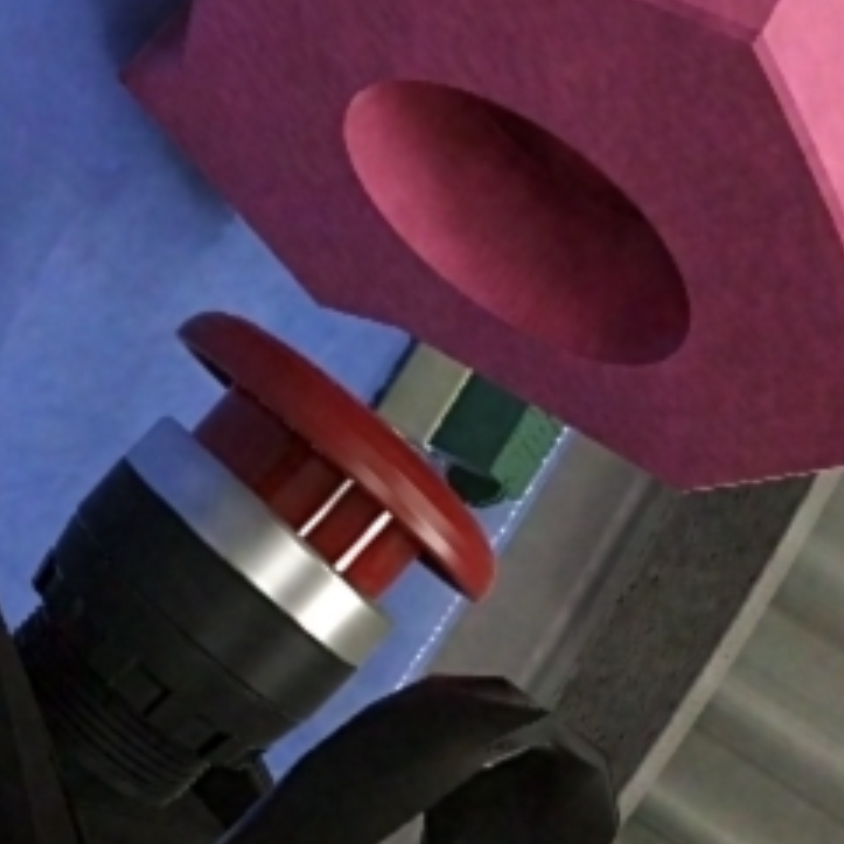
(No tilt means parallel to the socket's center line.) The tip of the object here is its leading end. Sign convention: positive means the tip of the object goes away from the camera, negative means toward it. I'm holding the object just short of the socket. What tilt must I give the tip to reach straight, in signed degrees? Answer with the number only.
9
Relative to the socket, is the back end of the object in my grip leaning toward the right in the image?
No
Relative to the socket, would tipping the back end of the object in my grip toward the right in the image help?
Yes
